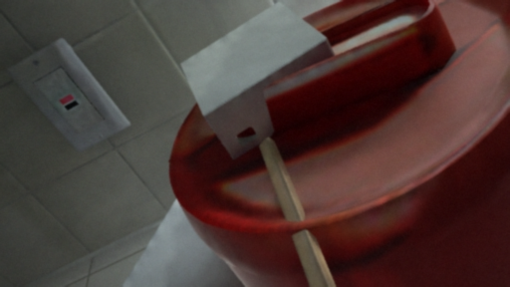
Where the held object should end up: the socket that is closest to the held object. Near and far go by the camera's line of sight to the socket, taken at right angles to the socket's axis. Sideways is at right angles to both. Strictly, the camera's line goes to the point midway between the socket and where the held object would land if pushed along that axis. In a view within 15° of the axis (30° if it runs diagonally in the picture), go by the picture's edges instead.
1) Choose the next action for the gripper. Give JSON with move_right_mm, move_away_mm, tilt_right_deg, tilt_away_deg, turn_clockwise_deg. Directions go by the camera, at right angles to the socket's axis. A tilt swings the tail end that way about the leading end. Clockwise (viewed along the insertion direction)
{"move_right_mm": -4.1, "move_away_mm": -4.2, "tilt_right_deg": 5, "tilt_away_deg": 0, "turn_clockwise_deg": 17}
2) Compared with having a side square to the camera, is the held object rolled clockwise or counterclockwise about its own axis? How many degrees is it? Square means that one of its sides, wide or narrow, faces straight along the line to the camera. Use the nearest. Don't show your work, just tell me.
Counterclockwise, 26 deg
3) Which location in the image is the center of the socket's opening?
(246, 136)
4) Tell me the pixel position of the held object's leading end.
(266, 144)
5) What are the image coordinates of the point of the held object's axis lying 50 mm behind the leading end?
(309, 251)
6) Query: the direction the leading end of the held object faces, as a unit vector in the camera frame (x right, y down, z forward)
[-0.18, -0.49, 0.85]
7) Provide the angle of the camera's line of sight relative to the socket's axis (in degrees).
30 deg
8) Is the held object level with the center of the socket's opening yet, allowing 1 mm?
No
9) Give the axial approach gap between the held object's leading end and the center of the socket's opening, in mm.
3.2 mm
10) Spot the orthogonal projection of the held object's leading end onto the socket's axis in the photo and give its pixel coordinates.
(249, 140)
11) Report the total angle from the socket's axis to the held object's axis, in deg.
5 deg
